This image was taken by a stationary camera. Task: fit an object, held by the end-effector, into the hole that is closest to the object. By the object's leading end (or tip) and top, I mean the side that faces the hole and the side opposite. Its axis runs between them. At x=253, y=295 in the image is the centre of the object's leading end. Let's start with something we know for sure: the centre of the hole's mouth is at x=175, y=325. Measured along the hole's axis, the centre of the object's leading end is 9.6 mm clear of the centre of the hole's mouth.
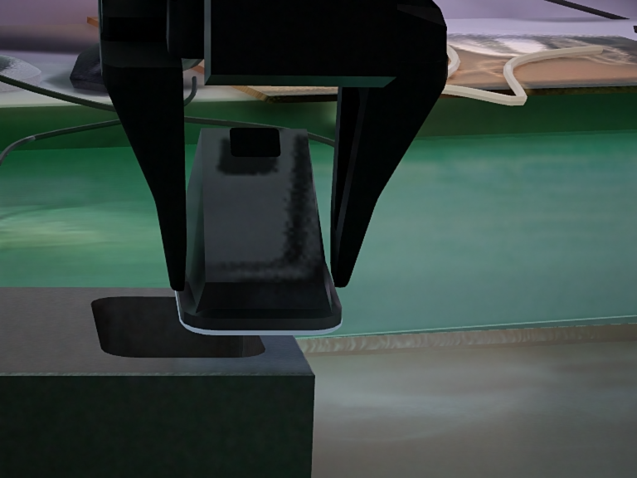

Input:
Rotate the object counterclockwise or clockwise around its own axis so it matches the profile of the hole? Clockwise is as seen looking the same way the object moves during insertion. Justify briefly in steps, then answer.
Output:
Across its leading end, its midline runs from x=174, y=295 to x=331, y=295
Matched to the hole, that would run from x=174, y=296 to x=331, y=295
So it's rolled about 2° clockwise
Final answer: Counterclockwise

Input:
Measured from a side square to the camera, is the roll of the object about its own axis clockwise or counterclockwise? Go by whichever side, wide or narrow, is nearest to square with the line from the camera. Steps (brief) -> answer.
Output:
Across its leading end, its midline runs from x=174, y=295 to x=331, y=295
Square to the camera, that would run from x=174, y=293 to x=332, y=298
So it's rolled about 5° counterclockwise
Final answer: Counterclockwise

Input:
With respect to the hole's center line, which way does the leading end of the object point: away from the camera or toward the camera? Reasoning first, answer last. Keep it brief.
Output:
Leading end at x=253, y=295
30 mm back along its center line: x=256, y=193
If it were straight, that would be at x=256, y=191
The difference has a component of 1.9 px toward the camera
At about 0.68 px/mm, that's 1.9 / 0.68 = 2.8 mm
Its top leans asin(2.8 / 30) = 5° that way, so its leading end points away from the camera
Final answer: Away

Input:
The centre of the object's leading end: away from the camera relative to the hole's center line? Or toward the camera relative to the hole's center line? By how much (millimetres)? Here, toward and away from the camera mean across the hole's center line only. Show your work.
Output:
Leading end at x=253, y=295, hole at x=175, y=325
Gap along the axis ≈ 9.6 mm
Pushed straight in, it lands at x=252, y=328
Its miss has a component of 0.7 px toward the camera
Scale that way ≈ 0.86 px/mm
Offset = 0.7 / 0.86 = 0.8 mm
Final answer: Toward, 0.8 mm

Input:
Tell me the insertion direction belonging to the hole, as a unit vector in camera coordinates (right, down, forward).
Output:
[-0.04, 0.98, 0.21]

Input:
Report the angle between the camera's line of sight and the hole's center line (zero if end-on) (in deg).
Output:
76 degrees

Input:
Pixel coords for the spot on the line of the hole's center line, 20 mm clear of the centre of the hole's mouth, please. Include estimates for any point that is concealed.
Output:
x=177, y=256

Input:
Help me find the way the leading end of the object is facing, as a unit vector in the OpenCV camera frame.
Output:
[-0.04, 0.95, 0.30]

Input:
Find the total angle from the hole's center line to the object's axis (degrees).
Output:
5 degrees
